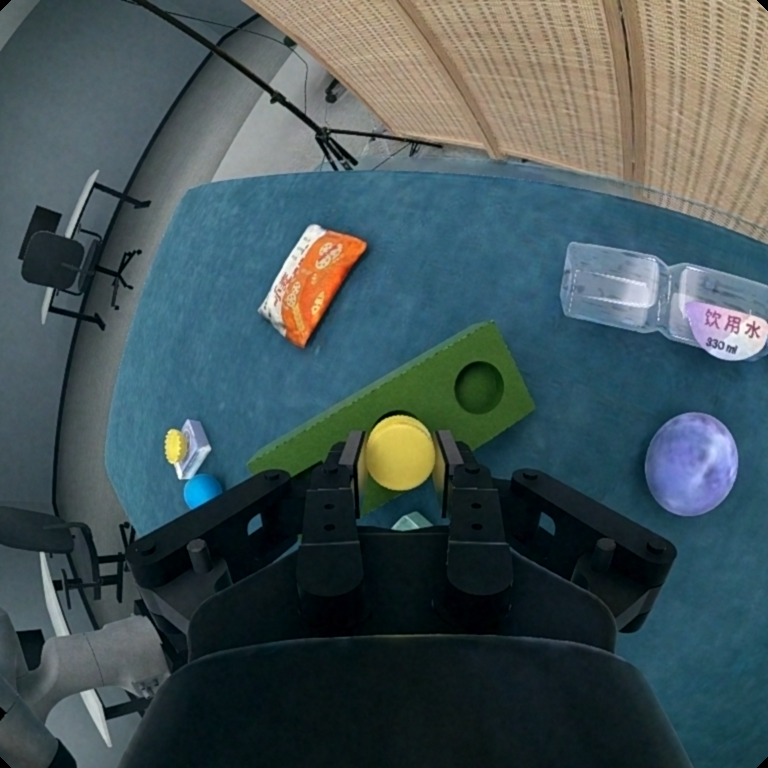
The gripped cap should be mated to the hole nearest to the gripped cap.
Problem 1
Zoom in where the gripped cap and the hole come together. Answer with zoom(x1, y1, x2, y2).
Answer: zoom(330, 370, 460, 500)
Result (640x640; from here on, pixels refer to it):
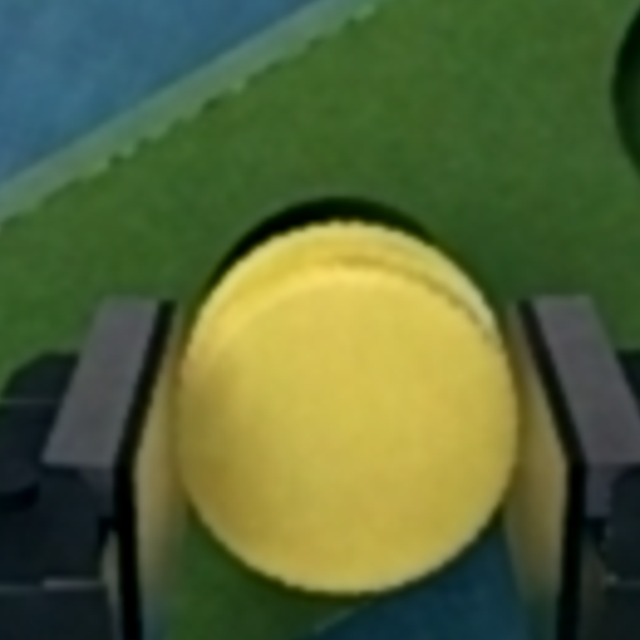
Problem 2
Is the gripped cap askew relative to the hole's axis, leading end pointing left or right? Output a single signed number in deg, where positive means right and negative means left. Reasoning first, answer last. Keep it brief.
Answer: Leading end at (345, 379)
10 mm back along its center line: (345, 405)
If it were straight, that would be at (362, 406)
The difference has a component of 16.4 px left
At about 11.11 px/mm, that's 16.4 / 11.11 = 1.5 mm
Its back end leans asin(1.5 / 10) = 9° that way, so its leading end points right
=> 9
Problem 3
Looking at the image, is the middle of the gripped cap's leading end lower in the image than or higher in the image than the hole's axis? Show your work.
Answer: Leading end at (345, 379), hole at (337, 332)
Gap along the axis ≈ 34.1 mm
Pushed straight in, it lands at (299, 304)
Its miss has a component of 28.6 px toward the top of the picture
Scale that way ≈ 8.62 px/mm
Offset = 28.6 / 8.62 = 3.3 mm
=> higher
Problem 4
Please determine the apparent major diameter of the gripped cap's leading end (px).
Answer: 318
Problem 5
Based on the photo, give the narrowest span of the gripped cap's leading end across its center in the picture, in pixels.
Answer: 306
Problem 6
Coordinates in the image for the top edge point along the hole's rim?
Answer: (337, 196)
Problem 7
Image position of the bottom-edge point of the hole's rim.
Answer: (336, 462)
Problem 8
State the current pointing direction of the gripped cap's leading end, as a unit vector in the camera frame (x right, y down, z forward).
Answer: [0.04, -0.07, 1.00]
